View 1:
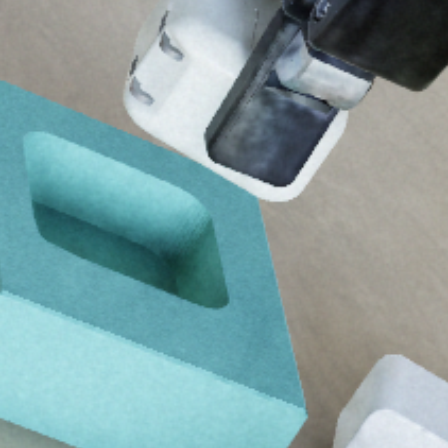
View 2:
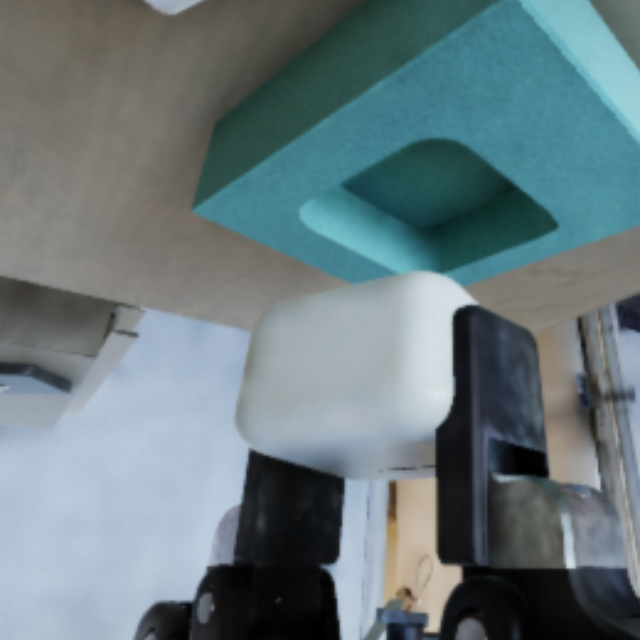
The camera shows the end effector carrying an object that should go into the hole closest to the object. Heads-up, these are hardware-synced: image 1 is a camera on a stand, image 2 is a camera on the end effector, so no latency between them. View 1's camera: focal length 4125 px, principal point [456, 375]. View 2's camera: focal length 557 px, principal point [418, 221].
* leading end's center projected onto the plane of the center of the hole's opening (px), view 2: [398, 215]
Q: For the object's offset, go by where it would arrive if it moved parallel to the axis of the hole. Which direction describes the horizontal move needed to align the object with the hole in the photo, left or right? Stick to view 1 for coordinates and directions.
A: Left
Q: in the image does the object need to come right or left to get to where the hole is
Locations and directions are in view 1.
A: left
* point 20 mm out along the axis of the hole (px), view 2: [426, 296]
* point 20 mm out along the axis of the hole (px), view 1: [168, 149]
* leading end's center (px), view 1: [206, 128]
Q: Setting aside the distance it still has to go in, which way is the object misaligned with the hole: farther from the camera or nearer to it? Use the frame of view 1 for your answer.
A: Farther
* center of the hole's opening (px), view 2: [427, 221]
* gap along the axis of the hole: 26.7 mm
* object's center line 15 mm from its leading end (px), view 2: [390, 389]
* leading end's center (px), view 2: [394, 320]
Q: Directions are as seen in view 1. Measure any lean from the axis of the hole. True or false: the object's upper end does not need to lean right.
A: true
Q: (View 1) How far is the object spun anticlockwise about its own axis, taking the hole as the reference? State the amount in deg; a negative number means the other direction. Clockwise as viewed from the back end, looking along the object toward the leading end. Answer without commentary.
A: -13
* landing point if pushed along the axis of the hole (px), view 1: [148, 220]
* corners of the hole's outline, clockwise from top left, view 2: [283, 215], [441, 125], [568, 227], [417, 283]
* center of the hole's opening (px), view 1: [125, 218]
